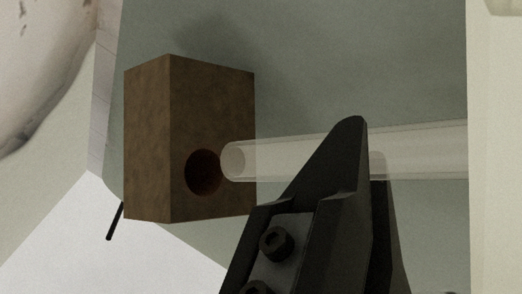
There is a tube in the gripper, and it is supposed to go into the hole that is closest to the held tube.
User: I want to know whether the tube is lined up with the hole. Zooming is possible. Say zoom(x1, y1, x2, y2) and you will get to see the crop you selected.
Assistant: zoom(160, 40, 360, 240)
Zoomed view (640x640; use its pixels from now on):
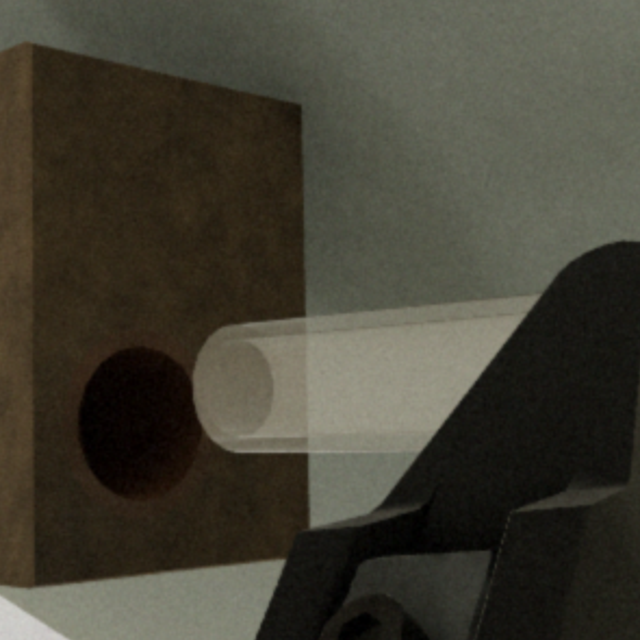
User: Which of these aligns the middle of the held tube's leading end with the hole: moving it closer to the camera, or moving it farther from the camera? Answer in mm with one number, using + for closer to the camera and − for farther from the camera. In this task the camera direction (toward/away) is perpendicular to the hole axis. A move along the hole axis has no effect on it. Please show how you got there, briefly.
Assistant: Leading end at [239, 388], hole at [142, 423]
Gap along the axis ≈ 7.2 mm
Pushed straight in, it lands at [194, 390]
Its miss has a component of 53.1 px farther from the camera
Scale that way ≈ 7.67 px/mm
Offset = 53.1 / 7.67 = 6.9 mm
Answer: 6.9
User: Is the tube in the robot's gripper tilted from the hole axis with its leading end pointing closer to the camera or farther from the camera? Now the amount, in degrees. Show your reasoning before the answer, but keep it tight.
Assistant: If it were straight, the tube would be seen about 41° from end-on
It's seen about 45° from end-on
Its tail end leans 45 - 41 = 4° farther from the camera, so its leading end points closer to the camera
Answer: 4° closer
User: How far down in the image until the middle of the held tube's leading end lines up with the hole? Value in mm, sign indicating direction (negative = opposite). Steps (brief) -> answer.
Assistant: Leading end at [239, 388], hole at [142, 423]
Gap along the axis ≈ 7.2 mm
Pushed straight in, it lands at [194, 390]
Its miss has a component of 30.3 px up in the image
Scale that way ≈ 9.75 px/mm
Offset = 30.3 / 9.75 = 3.1 mm
Answer: 3.1
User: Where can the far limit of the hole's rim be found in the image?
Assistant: [202, 420]
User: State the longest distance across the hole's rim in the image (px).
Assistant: 155
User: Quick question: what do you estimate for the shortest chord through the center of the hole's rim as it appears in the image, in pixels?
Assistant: 123
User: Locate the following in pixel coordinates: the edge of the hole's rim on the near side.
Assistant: [77, 427]
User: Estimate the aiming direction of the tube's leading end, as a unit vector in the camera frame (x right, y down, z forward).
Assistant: [-0.75, 0.06, 0.66]
